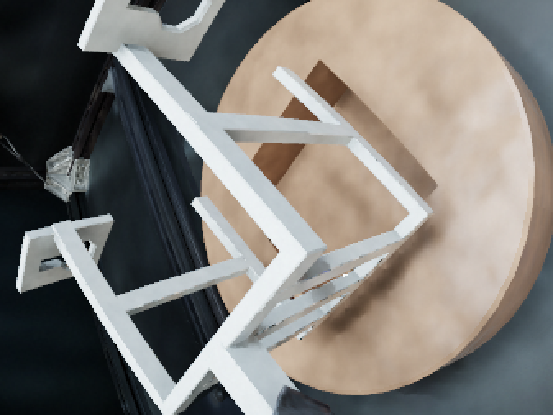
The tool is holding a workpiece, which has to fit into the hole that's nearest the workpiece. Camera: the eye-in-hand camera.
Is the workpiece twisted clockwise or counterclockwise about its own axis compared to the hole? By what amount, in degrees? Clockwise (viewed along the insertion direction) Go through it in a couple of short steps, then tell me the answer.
Across its leading end, its midline runs from [241, 139] to [365, 280]
Matched to the hole, that would run from [241, 140] to [366, 279]
So it's rolled about 1° clockwise
Final answer: clockwise, 1°

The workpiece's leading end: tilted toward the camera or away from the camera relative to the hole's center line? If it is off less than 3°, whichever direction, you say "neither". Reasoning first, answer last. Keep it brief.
Leading end at [299, 204]
50 mm back along its center line: [195, 223]
If it were straight, that would be at [176, 198]
The difference has a component of 17.6 px toward the camera
At about 1.85 px/mm, that's 17.6 / 1.85 = 9.5 mm
Its rear end leans asin(9.5 / 50) = 11° that way, so its leading end points away from the camera
Final answer: away

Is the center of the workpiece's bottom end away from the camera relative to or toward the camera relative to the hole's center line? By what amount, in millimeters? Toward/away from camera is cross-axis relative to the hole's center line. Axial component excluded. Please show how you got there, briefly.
Leading end at [299, 204], hole at [317, 183]
Gap along the axis ≈ 17.0 mm
Pushed straight in, it lands at [330, 206]
Its miss has a component of 15.8 px toward the camera
Scale that way ≈ 1.93 px/mm
Offset = 15.8 / 1.93 = 8.2 mm
Final answer: toward, 8.2 mm

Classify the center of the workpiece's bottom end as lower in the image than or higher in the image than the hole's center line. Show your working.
Leading end at [299, 204], hole at [317, 183]
Gap along the axis ≈ 17.0 mm
Pushed straight in, it lands at [330, 206]
Its miss has a component of 21.9 px down in the image
Scale that way ≈ 2.54 px/mm
Offset = 21.9 / 2.54 = 8.6 mm
Final answer: lower

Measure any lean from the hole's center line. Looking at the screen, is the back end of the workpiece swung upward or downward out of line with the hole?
downward

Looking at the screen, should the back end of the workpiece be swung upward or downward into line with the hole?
upward

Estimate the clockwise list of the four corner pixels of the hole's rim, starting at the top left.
[319, 58], [439, 185], [314, 315], [235, 185]

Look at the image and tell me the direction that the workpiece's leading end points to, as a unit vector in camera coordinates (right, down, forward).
[0.54, -0.30, 0.79]

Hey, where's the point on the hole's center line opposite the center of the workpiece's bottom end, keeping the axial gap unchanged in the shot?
[286, 179]
